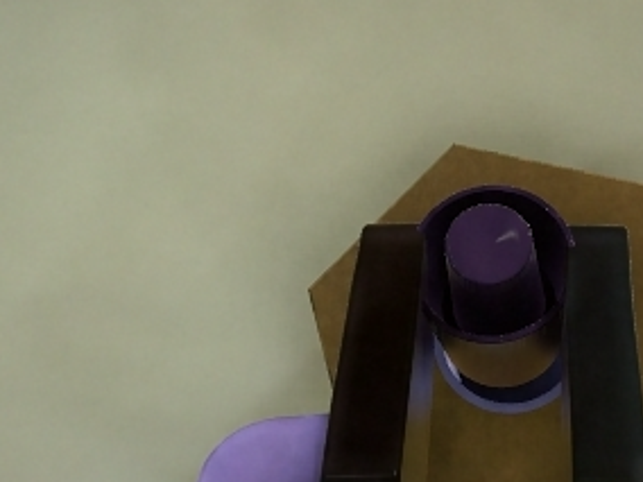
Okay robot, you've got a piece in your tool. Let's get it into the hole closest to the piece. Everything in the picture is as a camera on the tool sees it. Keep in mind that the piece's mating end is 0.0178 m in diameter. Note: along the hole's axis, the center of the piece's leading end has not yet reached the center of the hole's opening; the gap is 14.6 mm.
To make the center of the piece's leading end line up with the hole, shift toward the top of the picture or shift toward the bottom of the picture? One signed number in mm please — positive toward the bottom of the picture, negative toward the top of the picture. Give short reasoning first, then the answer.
Leading end at (503, 328), hole at (510, 334)
Gap along the axis ≈ 14.6 mm
Pushed straight in, it lands at (510, 347)
Its miss has a component of 12.6 px toward the bottom of the picture
Scale that way ≈ 7.14 px/mm
Offset = 12.6 / 7.14 = 1.8 mm
Answer: -1.8
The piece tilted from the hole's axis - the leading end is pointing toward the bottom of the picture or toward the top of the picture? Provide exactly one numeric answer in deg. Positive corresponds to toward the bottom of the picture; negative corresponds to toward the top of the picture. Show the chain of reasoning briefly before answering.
Leading end at (503, 328)
20 mm back along its center line: (493, 271)
If it were straight, that would be at (489, 294)
The difference has a component of 23.8 px toward the top of the picture
At about 8.86 px/mm, that's 23.8 / 8.86 = 2.7 mm
Its tail end leans asin(2.7 / 20) = 8° that way, so its leading end points toward the bottom of the picture
Answer: 8
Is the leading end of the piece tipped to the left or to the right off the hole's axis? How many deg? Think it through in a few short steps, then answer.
Leading end at (503, 328)
20 mm back along its center line: (493, 271)
If it were straight, that would be at (489, 294)
The difference has a component of 3.0 px to the right
At about 9.05 px/mm, that's 3.0 / 9.05 = 0.3 mm
Its tail end leans asin(0.3 / 20) = 1° that way, so its leading end points to the left
Answer: 1° left
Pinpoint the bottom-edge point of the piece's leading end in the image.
(502, 388)
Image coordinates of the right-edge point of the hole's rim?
(578, 334)
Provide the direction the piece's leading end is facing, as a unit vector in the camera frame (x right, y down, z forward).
[0.03, 0.40, 0.92]
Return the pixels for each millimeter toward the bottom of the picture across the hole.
7.1
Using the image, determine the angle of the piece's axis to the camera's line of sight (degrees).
19
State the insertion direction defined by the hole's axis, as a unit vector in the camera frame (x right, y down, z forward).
[0.05, 0.27, 0.96]
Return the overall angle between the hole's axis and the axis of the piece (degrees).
8
